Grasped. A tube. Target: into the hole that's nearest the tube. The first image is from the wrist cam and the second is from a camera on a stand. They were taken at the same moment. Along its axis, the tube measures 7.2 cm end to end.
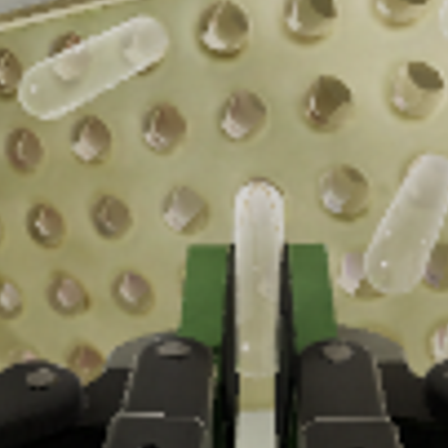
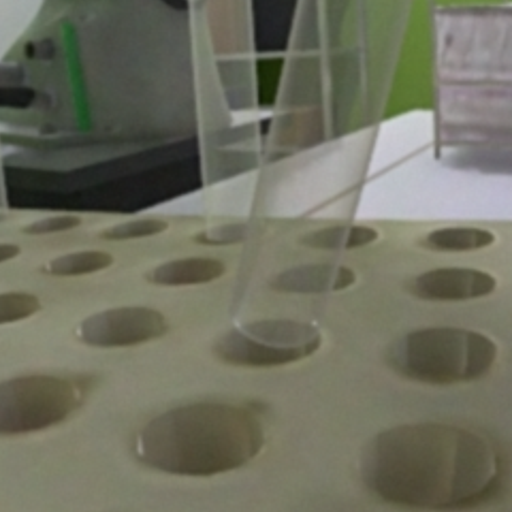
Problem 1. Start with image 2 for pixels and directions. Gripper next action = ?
Swing the tube's back end 15° to the left and 10° further from the camera, pivoting on its leading end. Then guide it straight in.
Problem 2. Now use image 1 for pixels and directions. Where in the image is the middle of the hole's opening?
(261, 200)
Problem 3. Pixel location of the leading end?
(258, 204)
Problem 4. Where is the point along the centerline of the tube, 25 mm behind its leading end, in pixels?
(258, 248)
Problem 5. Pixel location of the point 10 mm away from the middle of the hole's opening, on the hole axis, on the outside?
(247, 215)
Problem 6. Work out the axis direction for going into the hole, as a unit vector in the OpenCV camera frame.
[0.34, -0.33, 0.88]
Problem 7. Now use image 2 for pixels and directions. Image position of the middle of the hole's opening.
(272, 340)
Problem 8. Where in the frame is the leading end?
(273, 321)
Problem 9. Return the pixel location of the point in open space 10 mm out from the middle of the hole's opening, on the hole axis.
(267, 264)
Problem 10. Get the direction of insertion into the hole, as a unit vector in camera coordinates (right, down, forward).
[0.07, 0.98, 0.18]
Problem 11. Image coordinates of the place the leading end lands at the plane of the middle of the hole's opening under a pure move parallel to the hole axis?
(274, 340)
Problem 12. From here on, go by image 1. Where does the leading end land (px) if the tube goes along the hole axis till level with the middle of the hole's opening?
(262, 200)
